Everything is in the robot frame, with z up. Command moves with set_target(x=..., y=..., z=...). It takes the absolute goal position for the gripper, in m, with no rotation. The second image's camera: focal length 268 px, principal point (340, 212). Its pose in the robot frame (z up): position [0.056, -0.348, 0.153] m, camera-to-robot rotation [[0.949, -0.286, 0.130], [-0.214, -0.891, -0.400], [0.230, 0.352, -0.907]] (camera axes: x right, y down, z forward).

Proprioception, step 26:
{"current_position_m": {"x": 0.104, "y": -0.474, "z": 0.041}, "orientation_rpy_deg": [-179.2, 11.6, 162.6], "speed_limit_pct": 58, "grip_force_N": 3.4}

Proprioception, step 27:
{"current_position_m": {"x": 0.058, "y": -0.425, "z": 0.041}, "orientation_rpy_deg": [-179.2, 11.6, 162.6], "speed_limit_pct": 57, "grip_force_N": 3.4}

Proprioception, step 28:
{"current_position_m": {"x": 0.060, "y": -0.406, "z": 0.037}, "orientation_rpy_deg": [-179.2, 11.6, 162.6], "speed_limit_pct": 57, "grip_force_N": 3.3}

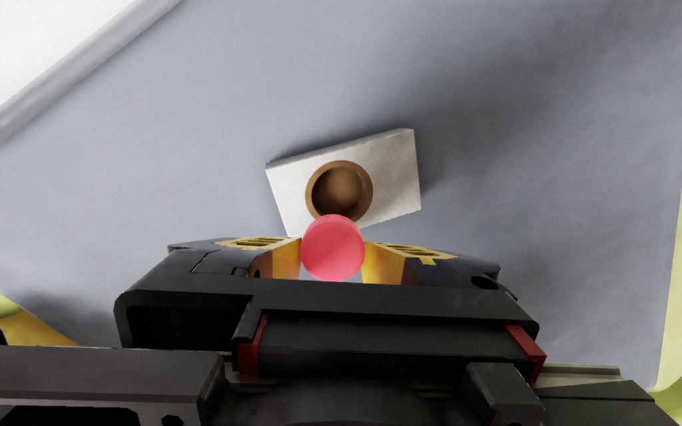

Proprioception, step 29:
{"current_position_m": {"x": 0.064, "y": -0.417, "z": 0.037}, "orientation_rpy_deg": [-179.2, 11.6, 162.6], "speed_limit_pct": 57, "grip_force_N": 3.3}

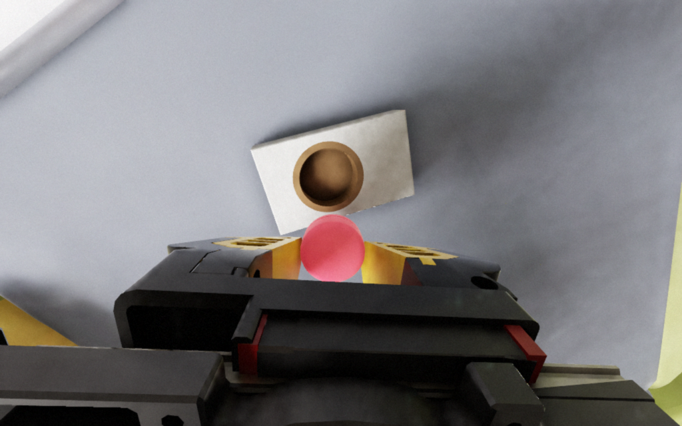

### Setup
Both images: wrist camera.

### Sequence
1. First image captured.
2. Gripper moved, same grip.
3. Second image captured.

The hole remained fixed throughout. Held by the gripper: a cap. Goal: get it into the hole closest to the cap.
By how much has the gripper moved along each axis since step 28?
{"x": 0.004, "y": -0.011, "z": 0.000}
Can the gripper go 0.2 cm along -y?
set_target(x=0.064, y=-0.419, z=0.037)
